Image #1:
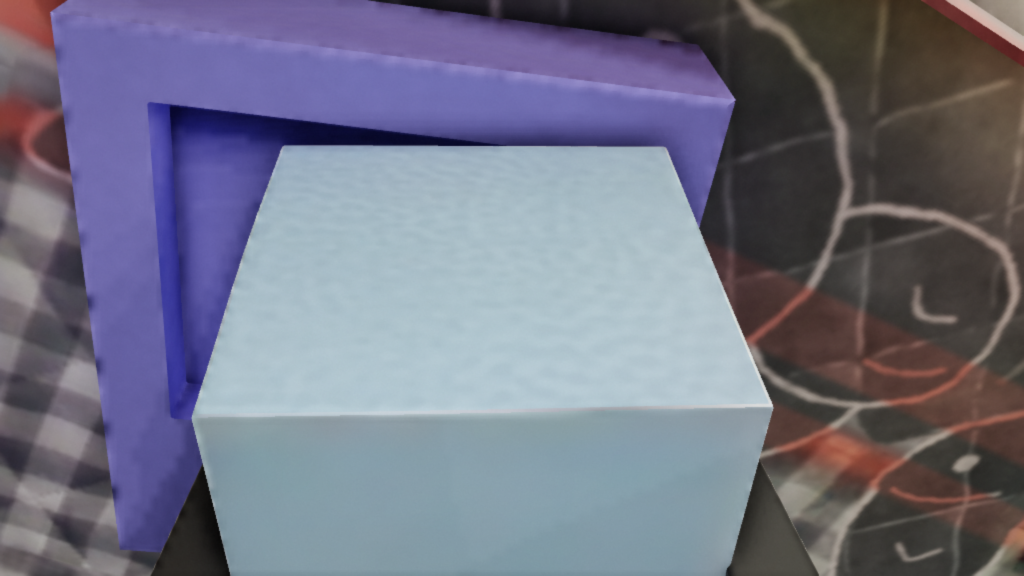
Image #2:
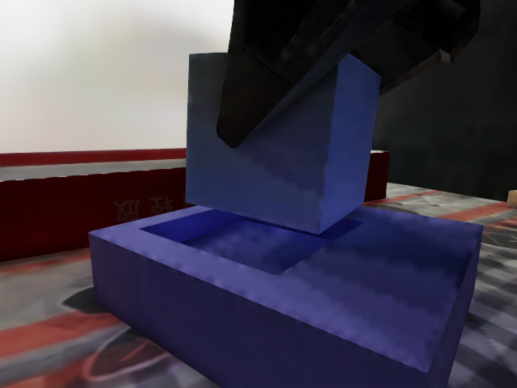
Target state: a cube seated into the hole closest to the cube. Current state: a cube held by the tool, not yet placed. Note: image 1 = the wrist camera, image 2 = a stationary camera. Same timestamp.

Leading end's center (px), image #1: (475, 302)
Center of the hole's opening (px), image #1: (343, 295)
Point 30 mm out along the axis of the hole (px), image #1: (317, 404)
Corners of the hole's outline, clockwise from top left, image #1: (146, 101), (549, 149), (497, 446), (170, 418)
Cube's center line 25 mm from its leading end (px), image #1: (478, 401)
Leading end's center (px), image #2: (280, 203)
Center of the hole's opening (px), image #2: (255, 225)
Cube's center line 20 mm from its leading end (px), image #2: (283, 159)
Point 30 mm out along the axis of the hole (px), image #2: (255, 149)
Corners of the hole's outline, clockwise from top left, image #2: (137, 229), (245, 200), (364, 222), (276, 275)
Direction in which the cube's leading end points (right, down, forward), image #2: [-0.07, 0.97, 0.21]
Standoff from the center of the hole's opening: 4.1 mm
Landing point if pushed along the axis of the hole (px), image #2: (280, 212)
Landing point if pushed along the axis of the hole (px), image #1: (475, 289)

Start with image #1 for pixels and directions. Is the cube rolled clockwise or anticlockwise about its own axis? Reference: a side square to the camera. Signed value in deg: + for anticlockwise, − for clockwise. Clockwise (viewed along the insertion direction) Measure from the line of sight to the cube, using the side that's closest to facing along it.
-2

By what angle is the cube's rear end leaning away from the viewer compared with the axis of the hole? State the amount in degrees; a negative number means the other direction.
3

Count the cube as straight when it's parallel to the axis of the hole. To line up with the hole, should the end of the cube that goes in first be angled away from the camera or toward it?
away

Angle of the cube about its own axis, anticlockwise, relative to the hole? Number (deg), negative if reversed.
7

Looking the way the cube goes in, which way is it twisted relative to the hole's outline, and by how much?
Counterclockwise, 7°

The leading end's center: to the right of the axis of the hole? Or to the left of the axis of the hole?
Right

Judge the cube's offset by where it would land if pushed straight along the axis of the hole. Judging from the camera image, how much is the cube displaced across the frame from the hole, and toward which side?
22.9 mm toward the right

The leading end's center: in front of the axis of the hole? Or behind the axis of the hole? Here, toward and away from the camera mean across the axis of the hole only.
In front

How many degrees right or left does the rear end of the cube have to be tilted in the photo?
2° left.
